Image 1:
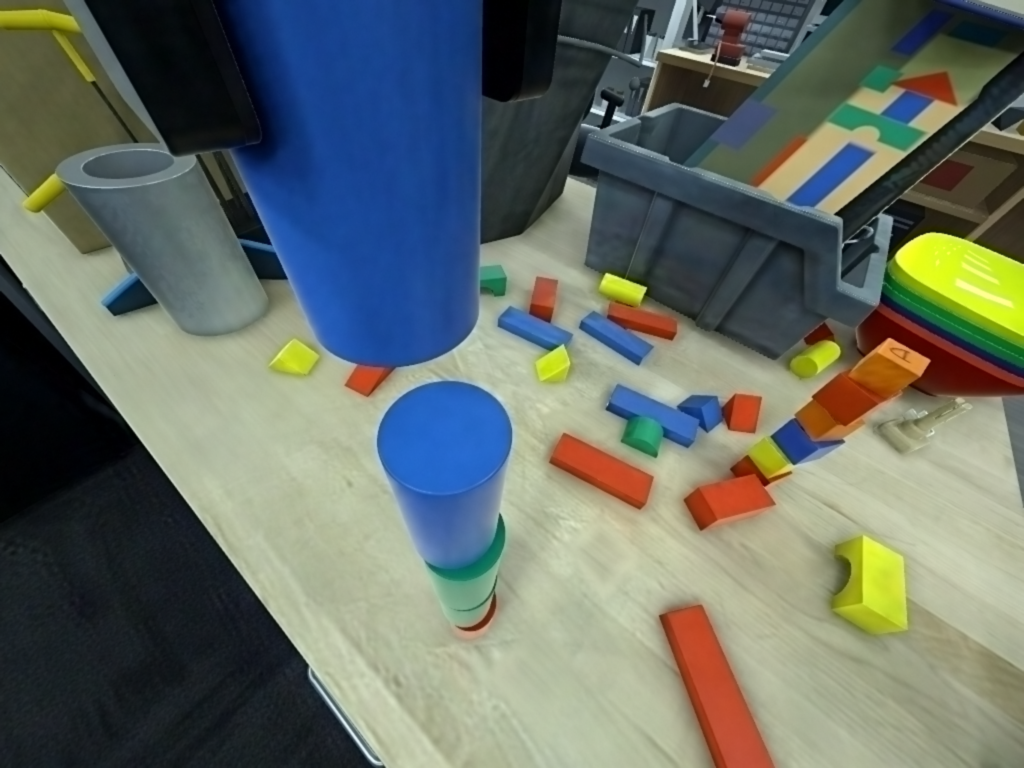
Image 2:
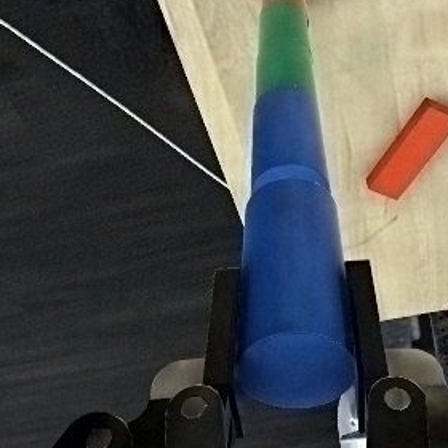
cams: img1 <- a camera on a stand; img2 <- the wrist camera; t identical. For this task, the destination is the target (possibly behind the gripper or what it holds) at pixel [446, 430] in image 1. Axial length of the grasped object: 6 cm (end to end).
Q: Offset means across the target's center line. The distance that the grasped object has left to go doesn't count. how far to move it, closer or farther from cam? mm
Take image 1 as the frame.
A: closer, 11.7 mm
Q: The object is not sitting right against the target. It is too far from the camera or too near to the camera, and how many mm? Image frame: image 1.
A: Too far from the camera, by 11.7 mm.
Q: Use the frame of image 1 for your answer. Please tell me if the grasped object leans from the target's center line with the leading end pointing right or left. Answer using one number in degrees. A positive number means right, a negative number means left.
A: 1
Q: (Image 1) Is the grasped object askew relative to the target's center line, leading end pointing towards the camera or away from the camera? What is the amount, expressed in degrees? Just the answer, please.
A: Towards, 1°
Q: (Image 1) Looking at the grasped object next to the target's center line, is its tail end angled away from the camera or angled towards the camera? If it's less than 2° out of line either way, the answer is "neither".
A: neither
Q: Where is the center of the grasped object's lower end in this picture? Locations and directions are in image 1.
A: [398, 309]
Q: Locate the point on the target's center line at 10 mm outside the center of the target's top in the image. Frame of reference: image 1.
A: [444, 403]
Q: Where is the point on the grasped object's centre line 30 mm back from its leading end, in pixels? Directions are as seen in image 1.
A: [358, 110]
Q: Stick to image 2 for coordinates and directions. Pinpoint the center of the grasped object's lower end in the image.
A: [291, 214]
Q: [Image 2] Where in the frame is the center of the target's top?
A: [290, 197]
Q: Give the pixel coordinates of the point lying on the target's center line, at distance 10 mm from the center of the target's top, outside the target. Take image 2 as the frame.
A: [291, 215]
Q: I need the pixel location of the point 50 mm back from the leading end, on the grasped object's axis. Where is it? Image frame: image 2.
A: [295, 341]
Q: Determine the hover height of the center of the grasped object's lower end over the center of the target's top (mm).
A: 24.7 mm
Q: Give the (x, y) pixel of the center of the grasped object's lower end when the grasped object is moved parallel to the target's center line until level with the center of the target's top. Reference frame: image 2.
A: [288, 168]
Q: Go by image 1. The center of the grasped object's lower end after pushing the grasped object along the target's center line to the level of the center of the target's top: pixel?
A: [413, 392]
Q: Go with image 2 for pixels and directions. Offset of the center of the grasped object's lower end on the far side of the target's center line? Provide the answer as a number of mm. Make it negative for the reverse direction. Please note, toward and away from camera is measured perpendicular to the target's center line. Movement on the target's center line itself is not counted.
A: -13.2
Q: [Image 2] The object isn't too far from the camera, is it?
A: No, it isn't.
